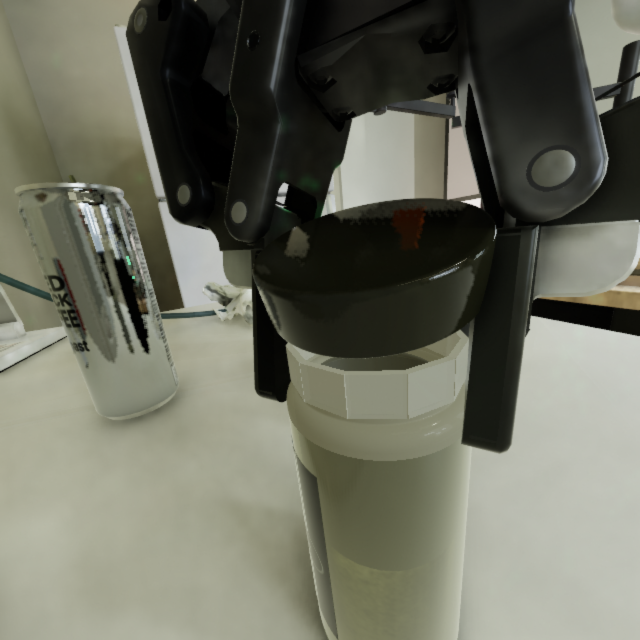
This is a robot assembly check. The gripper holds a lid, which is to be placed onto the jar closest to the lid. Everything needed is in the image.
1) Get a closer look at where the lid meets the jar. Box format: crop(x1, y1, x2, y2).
crop(220, 150, 550, 480)
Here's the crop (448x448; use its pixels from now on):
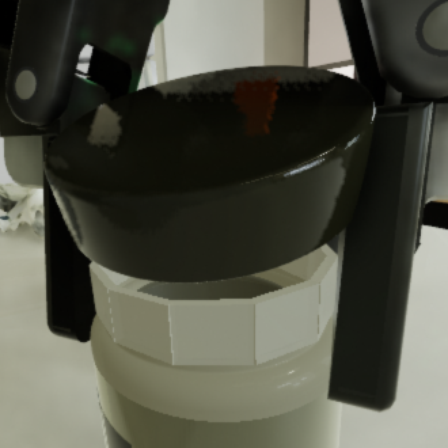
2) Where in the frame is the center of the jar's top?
[205, 249]
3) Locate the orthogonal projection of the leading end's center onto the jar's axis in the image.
[202, 186]
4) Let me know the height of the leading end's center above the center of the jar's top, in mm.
11 mm
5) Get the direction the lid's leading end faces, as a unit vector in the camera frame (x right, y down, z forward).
[0.23, 0.80, 0.56]
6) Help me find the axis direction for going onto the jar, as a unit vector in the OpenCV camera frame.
[0.10, 0.95, 0.29]
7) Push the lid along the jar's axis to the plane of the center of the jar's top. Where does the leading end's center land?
[205, 248]
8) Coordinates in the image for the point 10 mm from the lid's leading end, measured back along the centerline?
[193, 126]
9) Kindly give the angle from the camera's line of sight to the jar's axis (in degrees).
69°
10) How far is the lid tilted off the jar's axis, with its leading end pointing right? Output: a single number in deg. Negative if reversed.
+5
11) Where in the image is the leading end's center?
[202, 185]
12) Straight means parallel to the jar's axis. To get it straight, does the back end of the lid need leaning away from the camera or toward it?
Away from the camera
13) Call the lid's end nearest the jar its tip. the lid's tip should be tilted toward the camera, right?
yes
